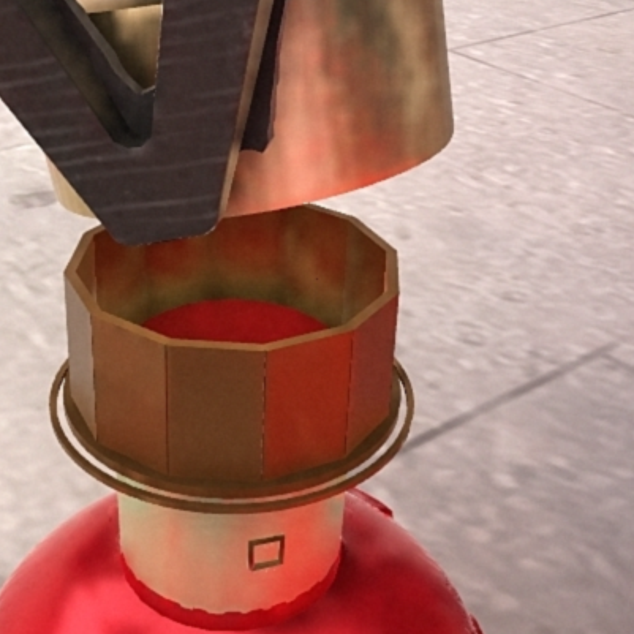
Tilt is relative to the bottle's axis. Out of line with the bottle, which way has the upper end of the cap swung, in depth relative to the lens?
Away from the lens
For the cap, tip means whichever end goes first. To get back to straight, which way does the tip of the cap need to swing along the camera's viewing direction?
Away from the camera
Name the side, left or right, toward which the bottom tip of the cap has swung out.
right
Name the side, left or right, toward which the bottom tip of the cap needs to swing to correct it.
left
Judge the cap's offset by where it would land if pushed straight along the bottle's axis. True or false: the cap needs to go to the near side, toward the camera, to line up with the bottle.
False
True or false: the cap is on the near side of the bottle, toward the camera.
True
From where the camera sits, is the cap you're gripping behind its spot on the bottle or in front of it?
In front
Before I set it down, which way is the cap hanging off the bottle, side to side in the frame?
Right
